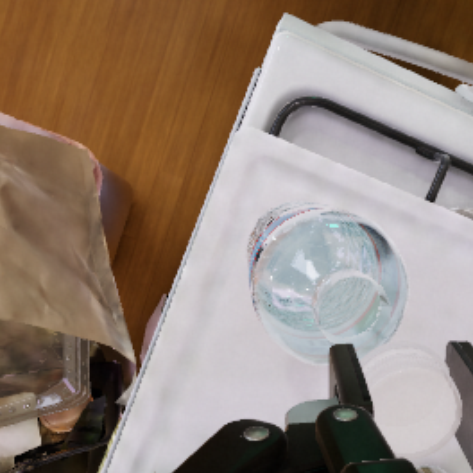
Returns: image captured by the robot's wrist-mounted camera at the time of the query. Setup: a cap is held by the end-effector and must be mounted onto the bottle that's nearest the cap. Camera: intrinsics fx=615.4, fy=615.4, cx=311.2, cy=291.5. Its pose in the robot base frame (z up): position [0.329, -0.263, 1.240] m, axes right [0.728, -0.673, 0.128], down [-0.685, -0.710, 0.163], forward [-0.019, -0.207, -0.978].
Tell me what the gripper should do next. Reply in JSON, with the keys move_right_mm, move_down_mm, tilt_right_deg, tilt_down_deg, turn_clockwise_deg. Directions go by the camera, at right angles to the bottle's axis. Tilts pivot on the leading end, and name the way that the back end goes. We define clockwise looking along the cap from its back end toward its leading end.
{"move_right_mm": -5.5, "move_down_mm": -14.0, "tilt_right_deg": 5, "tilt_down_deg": -9, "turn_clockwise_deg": 0}

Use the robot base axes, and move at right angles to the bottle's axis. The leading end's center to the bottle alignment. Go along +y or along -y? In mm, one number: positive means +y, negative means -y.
14

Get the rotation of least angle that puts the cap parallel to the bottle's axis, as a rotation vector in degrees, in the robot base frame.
[-3, 9, 0]

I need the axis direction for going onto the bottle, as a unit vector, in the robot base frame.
[0.00, 0.00, -1.00]

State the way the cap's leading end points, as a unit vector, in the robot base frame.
[0.16, 0.06, -0.98]
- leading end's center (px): [400, 388]
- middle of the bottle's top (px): [355, 313]
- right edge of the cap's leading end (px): [451, 388]
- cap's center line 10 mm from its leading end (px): [407, 406]
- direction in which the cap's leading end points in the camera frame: [-0.05, -0.32, 0.95]
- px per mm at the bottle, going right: 3.0
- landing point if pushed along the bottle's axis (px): [371, 354]
